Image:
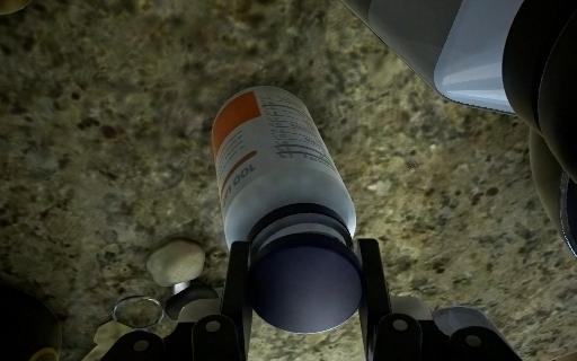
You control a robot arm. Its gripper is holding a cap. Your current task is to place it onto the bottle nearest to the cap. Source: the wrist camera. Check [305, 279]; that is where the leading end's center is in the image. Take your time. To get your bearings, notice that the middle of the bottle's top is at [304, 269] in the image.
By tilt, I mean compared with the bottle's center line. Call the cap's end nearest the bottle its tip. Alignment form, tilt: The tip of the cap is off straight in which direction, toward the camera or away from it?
The tip is off straight by 6° away from the camera.

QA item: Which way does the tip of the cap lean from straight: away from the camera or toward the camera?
The tip leans 6° away from the camera.

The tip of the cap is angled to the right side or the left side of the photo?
It is angled to the right side.

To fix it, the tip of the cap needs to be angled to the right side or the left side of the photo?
It needs to be angled to the left side.
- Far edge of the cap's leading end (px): [316, 320]
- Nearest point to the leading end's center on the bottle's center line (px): [306, 278]
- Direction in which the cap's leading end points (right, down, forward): [0.01, -0.50, 0.86]
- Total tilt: 12°
